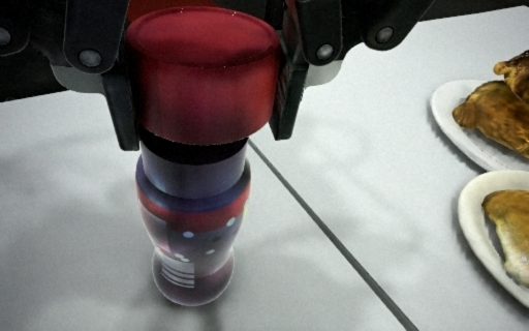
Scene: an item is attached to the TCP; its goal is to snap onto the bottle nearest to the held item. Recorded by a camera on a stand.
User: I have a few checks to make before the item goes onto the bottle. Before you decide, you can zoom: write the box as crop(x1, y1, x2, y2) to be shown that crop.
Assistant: crop(80, 0, 330, 250)
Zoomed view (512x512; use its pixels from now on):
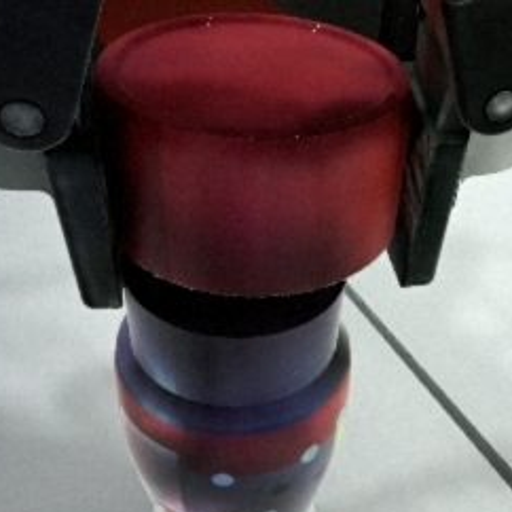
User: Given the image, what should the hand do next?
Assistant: Swing the item's rear end 3° towards the camera, pivoting on its leading end. Shift the item 4 mm left and 4 mm towards the camera. Then slide it straight on.
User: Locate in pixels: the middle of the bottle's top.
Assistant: x=237, y=259
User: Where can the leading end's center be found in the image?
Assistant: x=258, y=211
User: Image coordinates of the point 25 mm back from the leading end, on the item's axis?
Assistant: x=258, y=78
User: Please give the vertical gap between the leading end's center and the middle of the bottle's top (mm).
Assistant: 8 mm
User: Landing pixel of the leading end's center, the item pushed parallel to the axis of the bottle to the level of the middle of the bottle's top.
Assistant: x=256, y=247
